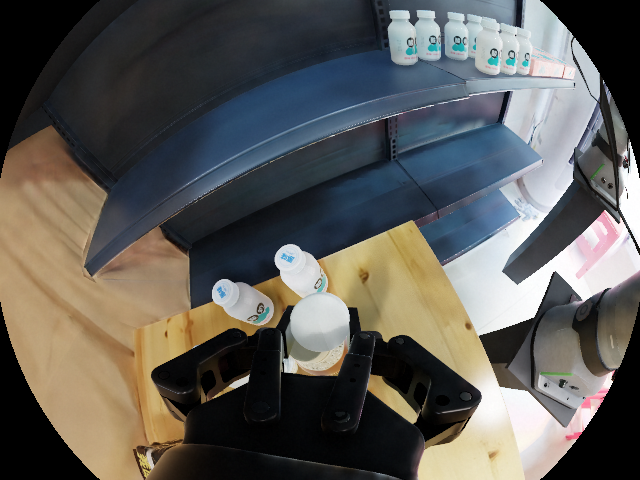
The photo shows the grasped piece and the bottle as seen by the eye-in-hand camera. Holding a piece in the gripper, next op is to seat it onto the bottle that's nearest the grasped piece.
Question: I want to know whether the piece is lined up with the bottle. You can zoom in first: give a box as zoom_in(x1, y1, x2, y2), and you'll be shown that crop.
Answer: zoom_in(260, 280, 400, 420)
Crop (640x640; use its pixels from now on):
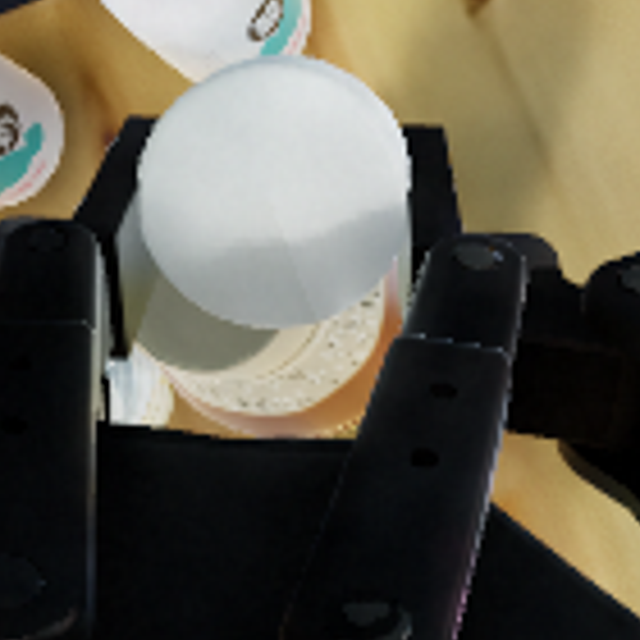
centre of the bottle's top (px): (202, 280)
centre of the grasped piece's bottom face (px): (282, 181)
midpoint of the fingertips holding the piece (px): (285, 174)
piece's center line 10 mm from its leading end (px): (275, 193)
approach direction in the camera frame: [0.24, 0.48, 0.84]
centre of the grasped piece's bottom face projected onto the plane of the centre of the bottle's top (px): (296, 190)
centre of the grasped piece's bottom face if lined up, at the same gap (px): (182, 275)
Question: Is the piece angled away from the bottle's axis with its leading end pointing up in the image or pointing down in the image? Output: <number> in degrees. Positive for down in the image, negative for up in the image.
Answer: -16
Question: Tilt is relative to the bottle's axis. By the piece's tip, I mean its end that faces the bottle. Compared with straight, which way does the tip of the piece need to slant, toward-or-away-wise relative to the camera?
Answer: Toward the camera
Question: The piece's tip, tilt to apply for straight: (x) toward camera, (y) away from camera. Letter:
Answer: x
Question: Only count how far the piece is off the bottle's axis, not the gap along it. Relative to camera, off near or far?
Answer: Near
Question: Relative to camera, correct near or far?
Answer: Far
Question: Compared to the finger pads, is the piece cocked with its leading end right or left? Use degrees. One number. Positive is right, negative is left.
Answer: +2
